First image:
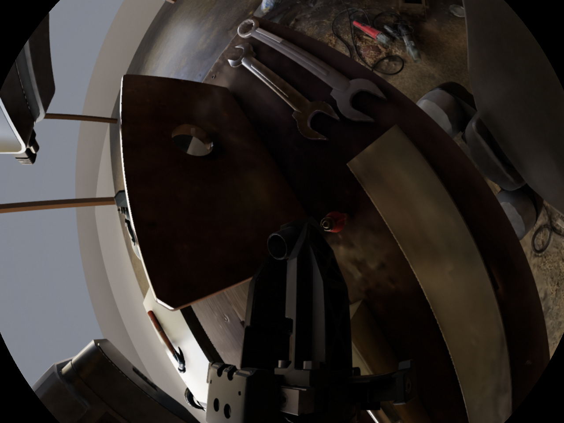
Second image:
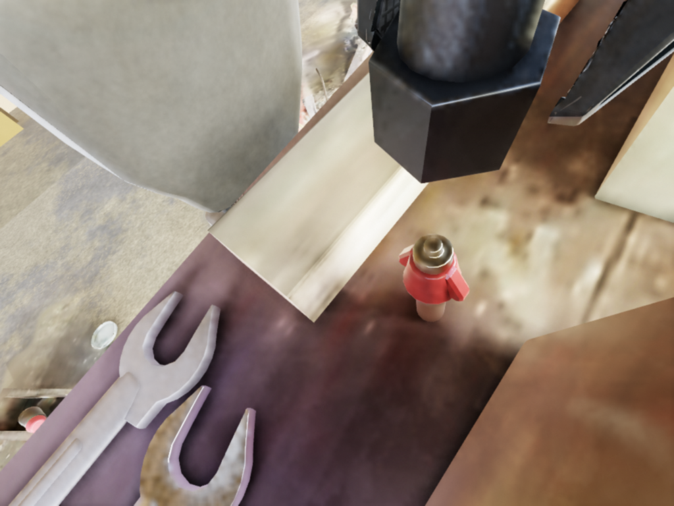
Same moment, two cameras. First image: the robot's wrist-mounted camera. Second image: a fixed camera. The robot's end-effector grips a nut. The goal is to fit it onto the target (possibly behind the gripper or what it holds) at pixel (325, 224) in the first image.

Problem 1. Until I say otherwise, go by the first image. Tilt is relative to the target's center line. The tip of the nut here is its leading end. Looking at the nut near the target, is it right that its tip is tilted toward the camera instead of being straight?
Yes
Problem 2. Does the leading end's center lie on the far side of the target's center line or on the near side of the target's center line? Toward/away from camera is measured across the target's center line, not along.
Near side
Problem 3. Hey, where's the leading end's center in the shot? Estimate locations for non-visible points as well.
[309, 235]
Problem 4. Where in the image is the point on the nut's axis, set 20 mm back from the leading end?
[289, 242]
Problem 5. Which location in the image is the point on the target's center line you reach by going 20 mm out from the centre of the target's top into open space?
[313, 228]
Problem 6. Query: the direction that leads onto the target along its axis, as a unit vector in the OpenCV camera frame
[0.57, -0.06, 0.82]
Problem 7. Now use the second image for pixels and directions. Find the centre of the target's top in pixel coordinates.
[433, 244]
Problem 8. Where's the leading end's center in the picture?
[443, 130]
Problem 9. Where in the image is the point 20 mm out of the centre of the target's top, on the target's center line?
[435, 196]
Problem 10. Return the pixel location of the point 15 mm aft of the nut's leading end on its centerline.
[460, 45]
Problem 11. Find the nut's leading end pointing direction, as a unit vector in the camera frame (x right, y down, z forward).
[0.17, 0.40, 0.90]
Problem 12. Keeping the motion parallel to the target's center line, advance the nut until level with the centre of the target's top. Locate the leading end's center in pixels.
[437, 231]
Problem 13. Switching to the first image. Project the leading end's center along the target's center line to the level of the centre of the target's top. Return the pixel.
[329, 228]
